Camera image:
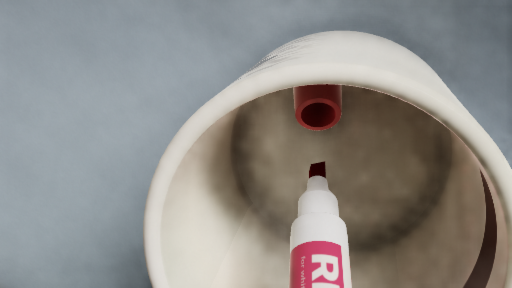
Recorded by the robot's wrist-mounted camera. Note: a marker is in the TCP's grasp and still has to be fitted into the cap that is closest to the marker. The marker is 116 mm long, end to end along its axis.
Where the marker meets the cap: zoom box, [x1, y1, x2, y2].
[190, 48, 430, 288]
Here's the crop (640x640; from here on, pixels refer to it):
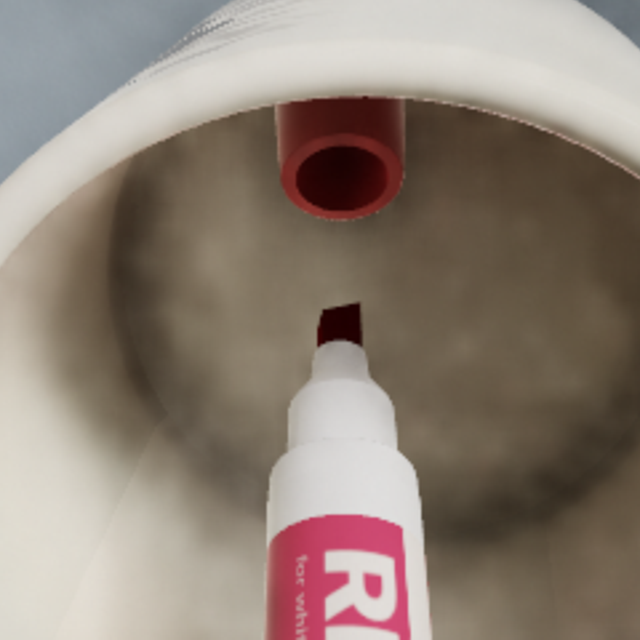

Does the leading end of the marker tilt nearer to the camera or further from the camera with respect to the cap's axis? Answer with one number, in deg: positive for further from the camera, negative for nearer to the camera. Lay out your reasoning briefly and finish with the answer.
If it were straight, the marker would be seen about 50° from end-on
It's seen about 48° from end-on
Its tail end leans 50 - 48 = 2° nearer to the camera, so its leading end points further from the camera
Answer: +2
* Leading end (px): [343, 310]
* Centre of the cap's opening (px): [342, 179]
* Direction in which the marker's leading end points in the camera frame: [0.06, -0.72, 0.70]
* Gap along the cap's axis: 24.3 mm
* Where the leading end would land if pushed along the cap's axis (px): [338, 169]
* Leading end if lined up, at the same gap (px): [347, 319]
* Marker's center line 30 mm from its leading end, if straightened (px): [351, 528]
